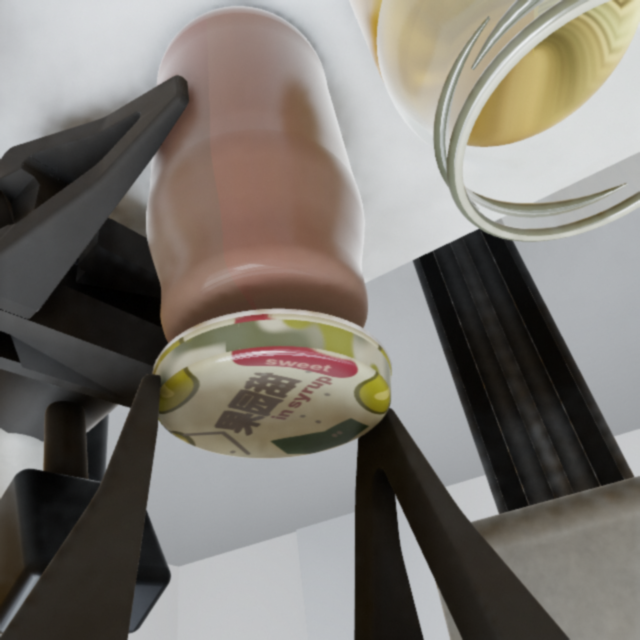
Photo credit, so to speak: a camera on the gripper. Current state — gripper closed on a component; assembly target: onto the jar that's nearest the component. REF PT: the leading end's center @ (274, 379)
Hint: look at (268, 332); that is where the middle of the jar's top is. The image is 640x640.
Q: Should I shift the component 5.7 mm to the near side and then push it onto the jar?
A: No. Swing the component's tail end 4° right, pivoting on its leading end. Then make that move, and slide it straight on.
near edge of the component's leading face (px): (267, 306)
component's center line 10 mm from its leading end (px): (275, 415)
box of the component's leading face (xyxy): [153, 306, 391, 430]
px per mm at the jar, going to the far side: 2.3
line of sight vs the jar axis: 54°
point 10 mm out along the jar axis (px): (272, 365)
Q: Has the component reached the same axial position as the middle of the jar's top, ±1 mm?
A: no
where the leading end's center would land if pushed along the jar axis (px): (271, 345)
